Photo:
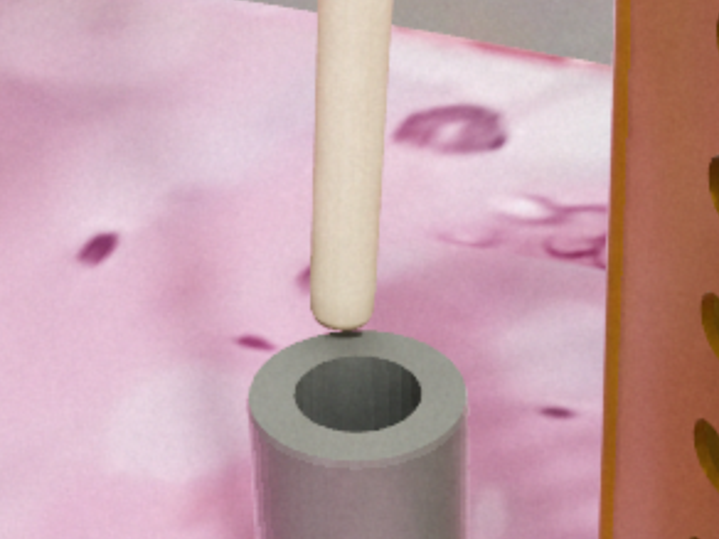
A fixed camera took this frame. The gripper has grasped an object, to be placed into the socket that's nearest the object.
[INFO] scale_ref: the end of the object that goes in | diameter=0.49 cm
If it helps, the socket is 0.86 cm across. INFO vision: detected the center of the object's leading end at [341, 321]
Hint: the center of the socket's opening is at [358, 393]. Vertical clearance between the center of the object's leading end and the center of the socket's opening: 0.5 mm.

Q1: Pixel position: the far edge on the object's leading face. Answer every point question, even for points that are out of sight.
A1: [340, 305]
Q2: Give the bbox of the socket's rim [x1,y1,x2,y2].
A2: [293, 355, 422, 432]
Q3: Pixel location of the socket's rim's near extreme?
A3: [359, 432]
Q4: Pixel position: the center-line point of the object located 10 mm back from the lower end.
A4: [346, 195]
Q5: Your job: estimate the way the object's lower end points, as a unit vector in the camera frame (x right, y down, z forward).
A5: [-0.14, 0.83, 0.54]
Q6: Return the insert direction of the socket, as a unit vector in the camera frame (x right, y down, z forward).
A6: [-0.09, 0.77, 0.64]
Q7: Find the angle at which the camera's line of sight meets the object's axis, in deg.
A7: 60
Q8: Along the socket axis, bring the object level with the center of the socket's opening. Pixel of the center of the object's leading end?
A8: [341, 326]
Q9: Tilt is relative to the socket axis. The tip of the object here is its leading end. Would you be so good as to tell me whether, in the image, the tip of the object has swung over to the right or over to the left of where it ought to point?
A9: It has swung 4° over to the left.
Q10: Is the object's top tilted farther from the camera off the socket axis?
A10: Yes
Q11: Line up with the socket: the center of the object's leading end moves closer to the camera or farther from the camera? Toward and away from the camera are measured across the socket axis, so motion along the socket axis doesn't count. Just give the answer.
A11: Closer
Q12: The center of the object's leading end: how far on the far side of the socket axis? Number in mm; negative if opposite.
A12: +7.9
